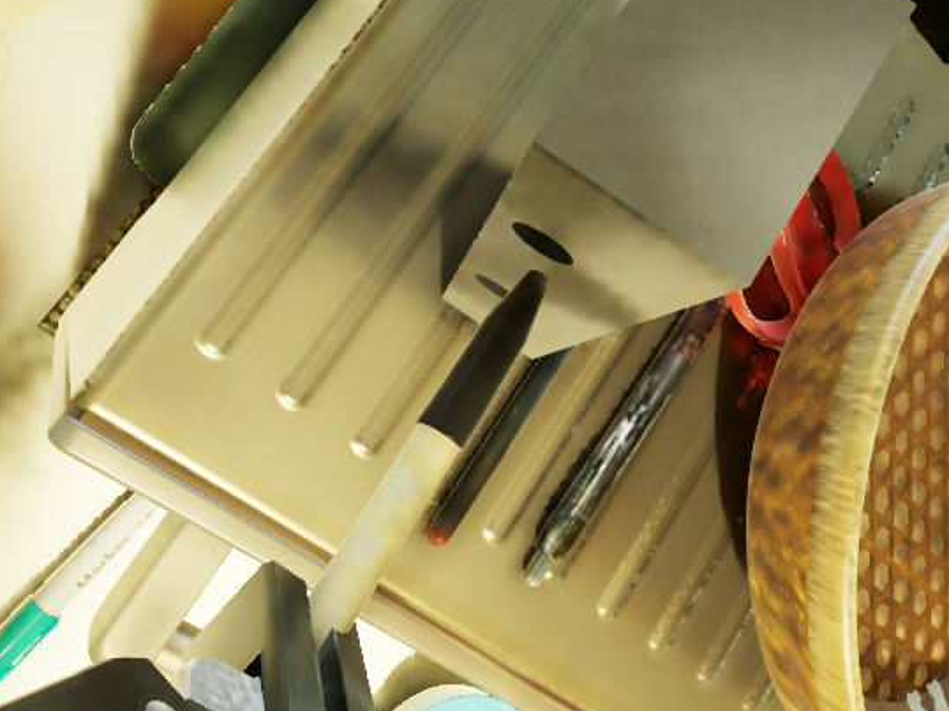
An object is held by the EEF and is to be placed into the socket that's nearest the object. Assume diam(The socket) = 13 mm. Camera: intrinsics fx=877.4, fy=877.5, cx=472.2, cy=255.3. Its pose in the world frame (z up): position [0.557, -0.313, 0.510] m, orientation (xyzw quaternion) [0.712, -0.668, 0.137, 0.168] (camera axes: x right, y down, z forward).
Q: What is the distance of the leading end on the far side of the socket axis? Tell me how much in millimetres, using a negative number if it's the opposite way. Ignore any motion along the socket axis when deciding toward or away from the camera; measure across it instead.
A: 0.4

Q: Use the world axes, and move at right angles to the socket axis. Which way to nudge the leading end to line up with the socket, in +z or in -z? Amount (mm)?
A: -z, 0.8 mm

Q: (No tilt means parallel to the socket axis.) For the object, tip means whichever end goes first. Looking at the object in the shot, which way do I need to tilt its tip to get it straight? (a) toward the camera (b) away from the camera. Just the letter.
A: a

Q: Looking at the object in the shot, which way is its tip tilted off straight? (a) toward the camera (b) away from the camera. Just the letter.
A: b

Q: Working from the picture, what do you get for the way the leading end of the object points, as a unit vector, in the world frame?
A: [0.80, -0.58, -0.16]

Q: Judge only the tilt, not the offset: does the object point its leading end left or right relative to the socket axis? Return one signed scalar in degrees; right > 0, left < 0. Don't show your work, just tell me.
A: -1

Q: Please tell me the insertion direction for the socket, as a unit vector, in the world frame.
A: [0.84, -0.54, 0.00]

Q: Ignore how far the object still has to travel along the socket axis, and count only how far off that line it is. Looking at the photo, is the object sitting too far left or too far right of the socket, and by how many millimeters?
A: Too far right, 2.7 mm
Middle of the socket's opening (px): (542, 243)
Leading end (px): (539, 275)
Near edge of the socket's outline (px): (547, 235)
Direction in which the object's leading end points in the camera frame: [0.52, -0.77, 0.37]
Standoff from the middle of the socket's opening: 5.1 mm
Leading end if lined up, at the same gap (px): (527, 266)
